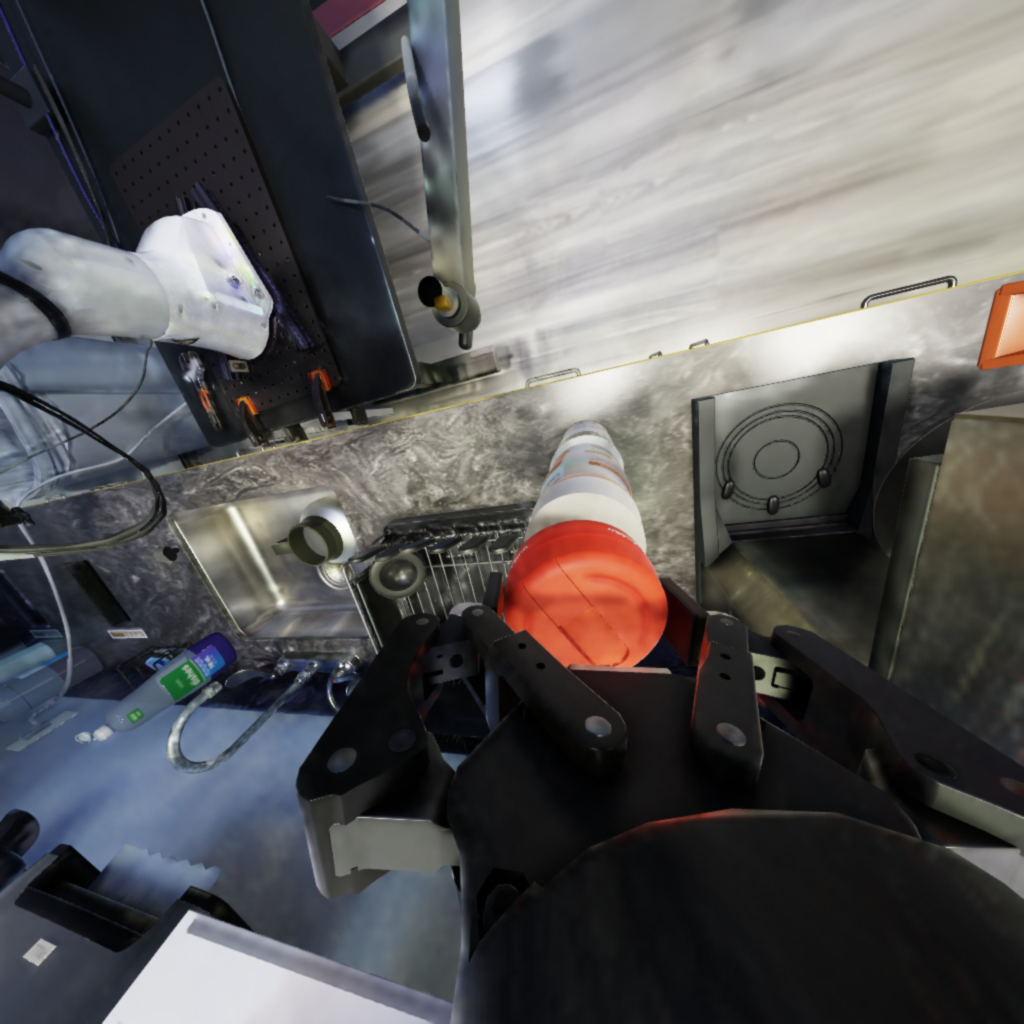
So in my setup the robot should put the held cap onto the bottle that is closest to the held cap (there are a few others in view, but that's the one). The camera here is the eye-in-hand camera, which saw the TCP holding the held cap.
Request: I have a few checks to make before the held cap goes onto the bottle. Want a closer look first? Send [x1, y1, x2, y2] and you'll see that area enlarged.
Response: [430, 430, 680, 680]
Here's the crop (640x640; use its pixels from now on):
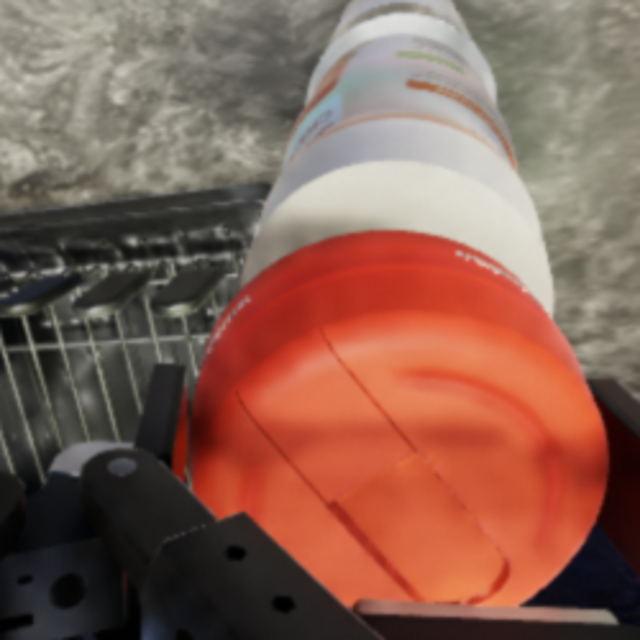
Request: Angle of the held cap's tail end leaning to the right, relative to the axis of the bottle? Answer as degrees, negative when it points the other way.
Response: +10
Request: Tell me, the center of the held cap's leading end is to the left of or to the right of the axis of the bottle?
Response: left
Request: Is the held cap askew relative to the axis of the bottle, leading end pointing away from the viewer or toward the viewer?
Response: toward
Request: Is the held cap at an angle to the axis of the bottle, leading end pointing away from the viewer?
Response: no
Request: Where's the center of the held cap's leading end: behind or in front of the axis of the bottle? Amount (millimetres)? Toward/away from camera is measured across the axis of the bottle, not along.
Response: behind, 12.8 mm
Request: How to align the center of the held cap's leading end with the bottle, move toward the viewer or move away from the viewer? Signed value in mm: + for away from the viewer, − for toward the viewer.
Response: -12.8
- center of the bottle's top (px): (388, 311)
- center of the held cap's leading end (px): (372, 393)
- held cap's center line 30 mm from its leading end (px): (398, 500)
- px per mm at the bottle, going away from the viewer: 4.1
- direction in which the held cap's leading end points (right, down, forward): [0.03, -0.41, 0.91]
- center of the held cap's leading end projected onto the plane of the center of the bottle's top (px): (373, 362)
